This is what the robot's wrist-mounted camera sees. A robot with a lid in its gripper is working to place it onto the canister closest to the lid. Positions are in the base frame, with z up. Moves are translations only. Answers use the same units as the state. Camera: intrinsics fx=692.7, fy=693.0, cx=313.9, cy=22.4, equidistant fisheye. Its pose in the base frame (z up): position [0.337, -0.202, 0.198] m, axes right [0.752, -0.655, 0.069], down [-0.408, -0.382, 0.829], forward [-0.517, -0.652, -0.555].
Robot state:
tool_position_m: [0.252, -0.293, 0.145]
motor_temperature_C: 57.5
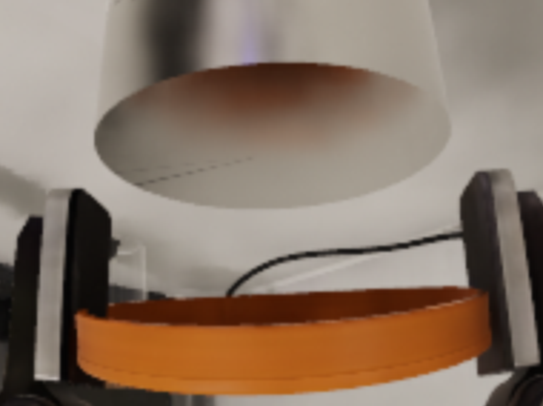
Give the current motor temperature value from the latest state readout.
57.5 C

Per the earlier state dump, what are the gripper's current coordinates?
[0.252, -0.293, 0.145]

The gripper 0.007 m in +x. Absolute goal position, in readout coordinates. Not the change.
[0.259, -0.293, 0.145]
